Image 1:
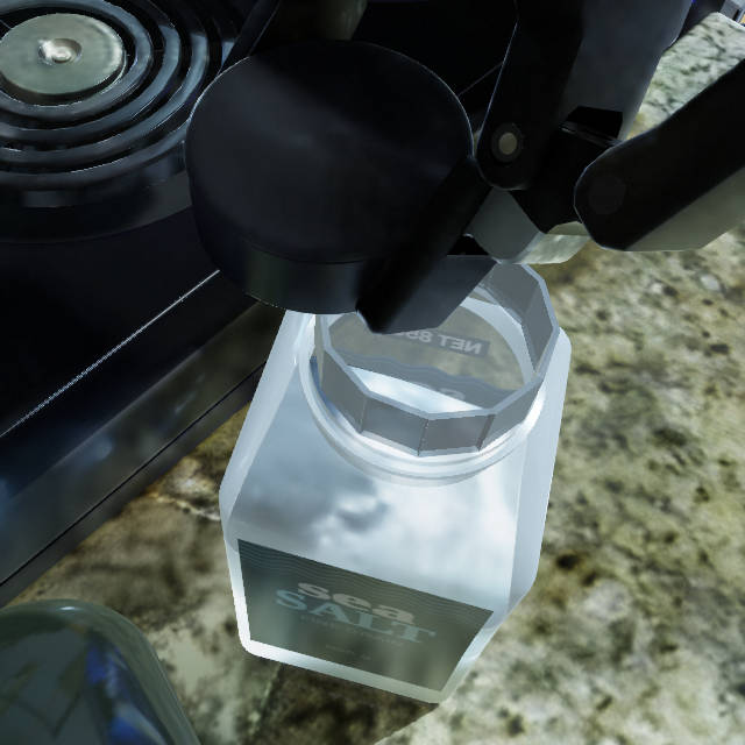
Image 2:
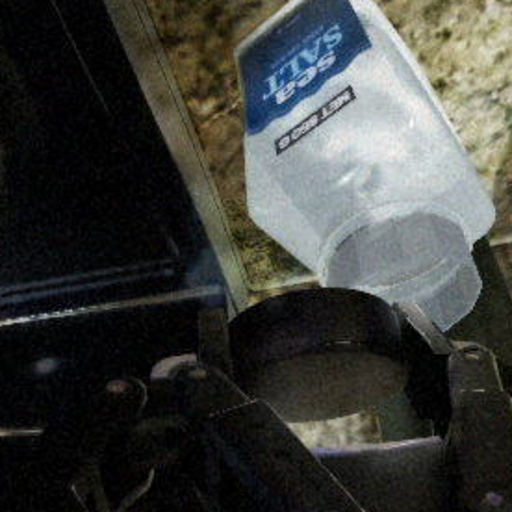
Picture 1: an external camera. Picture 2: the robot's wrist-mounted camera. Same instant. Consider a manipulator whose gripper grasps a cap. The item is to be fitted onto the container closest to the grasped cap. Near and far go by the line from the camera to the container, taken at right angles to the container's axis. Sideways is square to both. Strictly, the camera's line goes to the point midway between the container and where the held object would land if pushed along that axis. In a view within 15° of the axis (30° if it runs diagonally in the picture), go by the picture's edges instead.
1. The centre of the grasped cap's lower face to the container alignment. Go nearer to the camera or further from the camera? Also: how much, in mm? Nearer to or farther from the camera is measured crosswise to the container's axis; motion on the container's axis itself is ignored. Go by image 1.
Nearer, 19 mm

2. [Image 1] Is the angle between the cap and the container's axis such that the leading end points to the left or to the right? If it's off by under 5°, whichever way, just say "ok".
ok

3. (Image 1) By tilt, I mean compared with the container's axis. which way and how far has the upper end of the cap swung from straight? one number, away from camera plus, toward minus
-3°

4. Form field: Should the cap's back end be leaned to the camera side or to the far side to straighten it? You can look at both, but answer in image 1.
The back end should be leaned 3° to the far side.

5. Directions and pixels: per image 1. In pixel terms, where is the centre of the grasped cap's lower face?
(328, 203)

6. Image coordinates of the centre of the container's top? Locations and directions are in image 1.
(439, 312)

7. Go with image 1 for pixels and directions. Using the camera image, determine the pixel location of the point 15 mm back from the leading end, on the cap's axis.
(328, 153)

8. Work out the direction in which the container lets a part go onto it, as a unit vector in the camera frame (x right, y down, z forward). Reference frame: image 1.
[-0.09, 0.52, 0.85]

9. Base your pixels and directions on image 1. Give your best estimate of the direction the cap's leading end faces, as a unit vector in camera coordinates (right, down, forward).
[-0.04, 0.48, 0.88]

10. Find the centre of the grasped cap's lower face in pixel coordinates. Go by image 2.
(310, 335)

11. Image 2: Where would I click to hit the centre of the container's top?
(409, 305)

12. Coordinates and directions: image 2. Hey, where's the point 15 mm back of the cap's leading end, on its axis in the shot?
(316, 380)

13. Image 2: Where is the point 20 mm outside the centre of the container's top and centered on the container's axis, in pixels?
(423, 360)

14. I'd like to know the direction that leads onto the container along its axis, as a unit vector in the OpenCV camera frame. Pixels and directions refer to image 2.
[0.04, -0.74, 0.67]

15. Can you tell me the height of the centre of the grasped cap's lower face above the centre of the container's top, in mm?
5 mm

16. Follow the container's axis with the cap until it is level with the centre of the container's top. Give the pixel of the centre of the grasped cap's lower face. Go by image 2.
(309, 321)

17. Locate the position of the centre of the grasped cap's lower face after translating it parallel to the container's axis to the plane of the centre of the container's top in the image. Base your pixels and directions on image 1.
(327, 221)
